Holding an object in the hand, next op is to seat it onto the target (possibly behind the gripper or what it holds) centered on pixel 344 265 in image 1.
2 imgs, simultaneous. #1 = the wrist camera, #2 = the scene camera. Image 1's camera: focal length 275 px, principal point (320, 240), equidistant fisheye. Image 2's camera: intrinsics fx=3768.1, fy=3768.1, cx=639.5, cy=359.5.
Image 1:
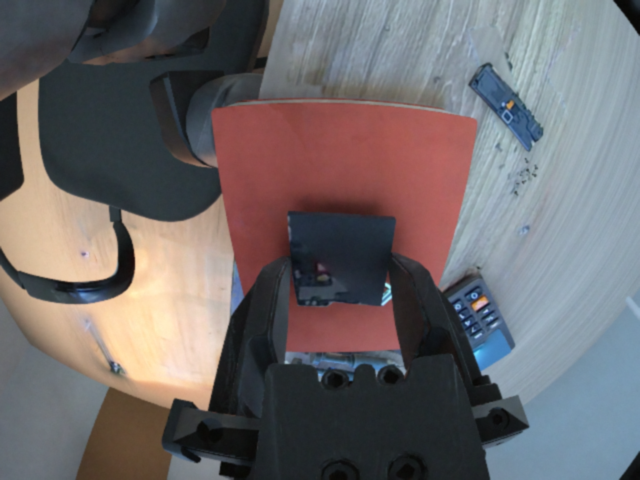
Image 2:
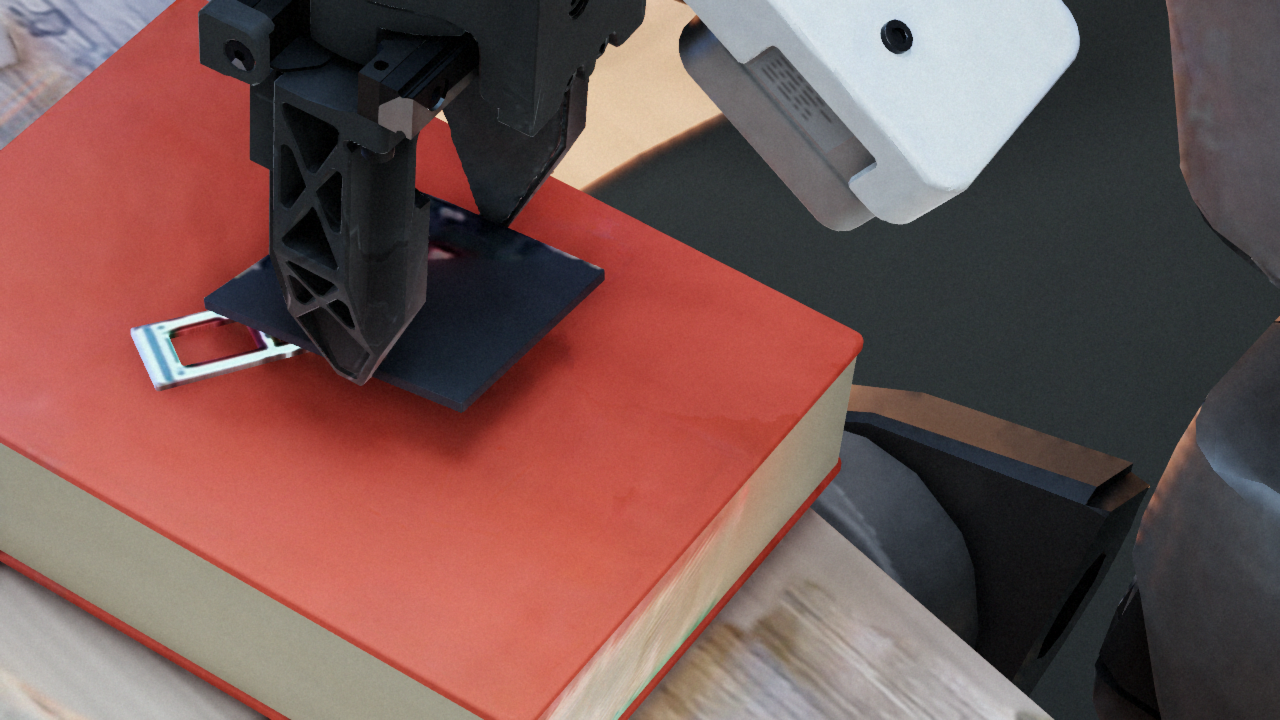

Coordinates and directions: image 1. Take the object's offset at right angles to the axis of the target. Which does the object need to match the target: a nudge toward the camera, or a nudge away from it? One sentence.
It needs a nudge away from the camera.
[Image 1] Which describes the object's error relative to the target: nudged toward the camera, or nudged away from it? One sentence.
It's nudged toward the camera.
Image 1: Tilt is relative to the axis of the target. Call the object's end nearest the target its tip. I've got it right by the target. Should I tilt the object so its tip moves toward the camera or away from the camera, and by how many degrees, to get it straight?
Tip away from the camera, 7°
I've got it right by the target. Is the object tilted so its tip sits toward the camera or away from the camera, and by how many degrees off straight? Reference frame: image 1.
Tip toward the camera, 7°
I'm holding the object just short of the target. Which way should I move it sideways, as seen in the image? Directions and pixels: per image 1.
Right.
